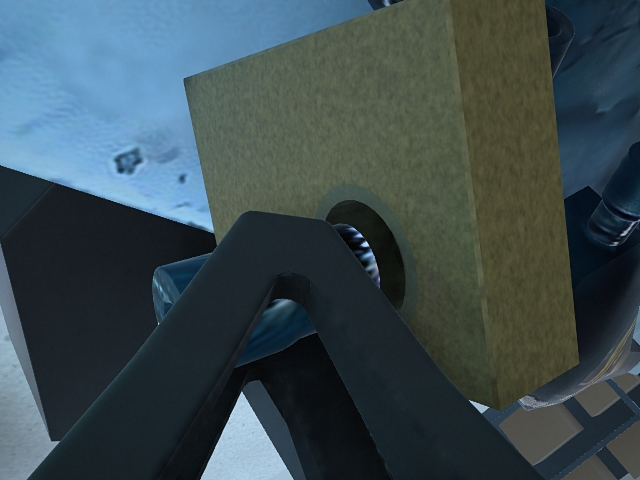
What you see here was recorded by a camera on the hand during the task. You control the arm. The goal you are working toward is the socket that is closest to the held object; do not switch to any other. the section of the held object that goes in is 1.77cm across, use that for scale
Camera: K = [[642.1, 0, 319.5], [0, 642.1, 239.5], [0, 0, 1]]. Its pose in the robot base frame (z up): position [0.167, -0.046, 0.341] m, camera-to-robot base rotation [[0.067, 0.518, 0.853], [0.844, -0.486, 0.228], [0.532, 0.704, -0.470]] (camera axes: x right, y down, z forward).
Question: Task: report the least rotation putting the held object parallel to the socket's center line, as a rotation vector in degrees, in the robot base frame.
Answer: [-3, 1, -2]
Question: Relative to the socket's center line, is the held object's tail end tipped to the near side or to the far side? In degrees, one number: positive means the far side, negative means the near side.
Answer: 3
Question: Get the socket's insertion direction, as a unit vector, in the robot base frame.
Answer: [0.39, 0.92, 0.00]
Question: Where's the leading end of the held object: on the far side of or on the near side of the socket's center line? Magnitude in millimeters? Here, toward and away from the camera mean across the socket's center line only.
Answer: 0.2 mm to the far side
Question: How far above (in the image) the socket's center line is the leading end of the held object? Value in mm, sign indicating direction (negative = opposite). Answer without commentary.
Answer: -0.4
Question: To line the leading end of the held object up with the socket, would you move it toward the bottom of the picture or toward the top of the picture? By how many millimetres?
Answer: 0.4 mm up
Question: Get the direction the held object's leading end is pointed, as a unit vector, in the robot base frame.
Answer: [0.36, 0.93, 0.05]
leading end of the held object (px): (352, 268)
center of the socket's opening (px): (360, 263)
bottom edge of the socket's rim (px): (382, 325)
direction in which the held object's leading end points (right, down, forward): [0.84, -0.23, 0.49]
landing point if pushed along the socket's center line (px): (360, 265)
